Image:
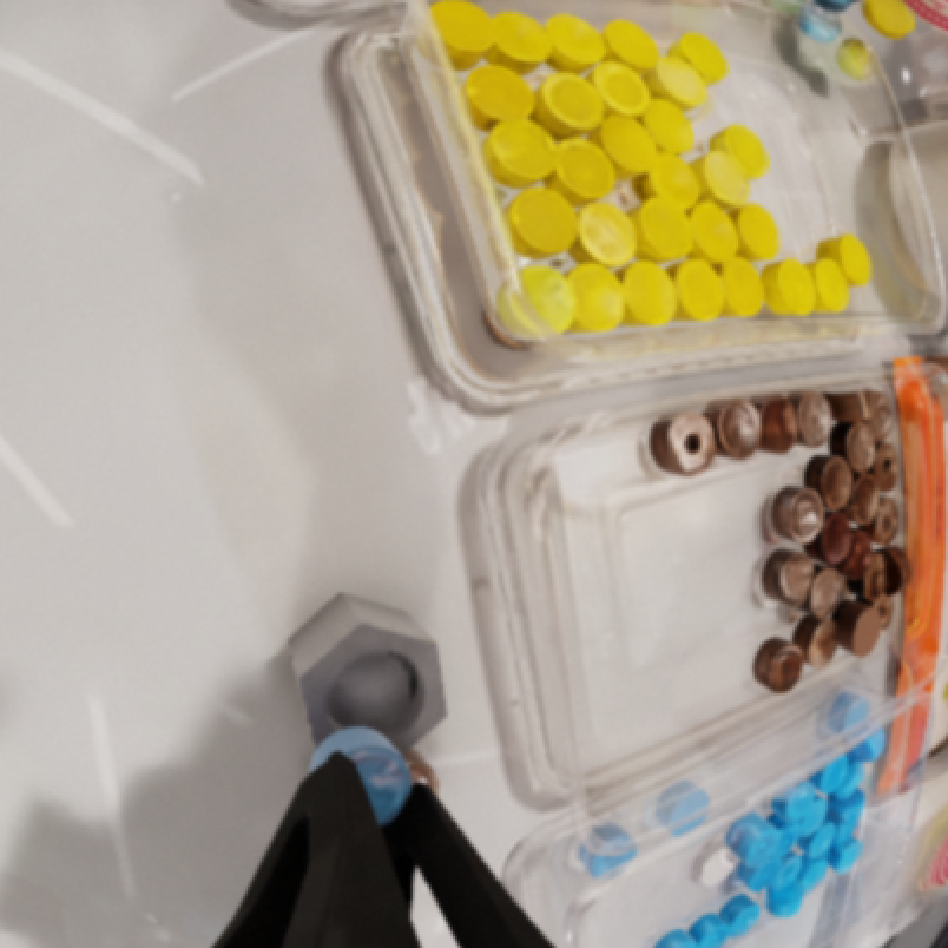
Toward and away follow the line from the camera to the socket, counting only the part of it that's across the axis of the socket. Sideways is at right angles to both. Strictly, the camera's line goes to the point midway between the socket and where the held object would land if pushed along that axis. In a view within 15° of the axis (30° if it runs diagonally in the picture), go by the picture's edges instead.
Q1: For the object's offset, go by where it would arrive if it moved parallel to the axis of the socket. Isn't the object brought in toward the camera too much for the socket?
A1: No
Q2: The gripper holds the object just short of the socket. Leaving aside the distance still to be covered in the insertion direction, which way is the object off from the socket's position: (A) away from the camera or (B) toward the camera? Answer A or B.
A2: A
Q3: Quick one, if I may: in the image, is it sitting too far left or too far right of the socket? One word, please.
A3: left
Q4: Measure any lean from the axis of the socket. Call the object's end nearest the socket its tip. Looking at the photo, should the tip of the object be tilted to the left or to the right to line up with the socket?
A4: To the right.
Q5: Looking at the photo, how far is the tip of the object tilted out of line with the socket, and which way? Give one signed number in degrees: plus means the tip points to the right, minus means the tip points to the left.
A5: -5.1°
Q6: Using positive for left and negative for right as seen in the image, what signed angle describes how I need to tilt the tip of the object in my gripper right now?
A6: -5.1°
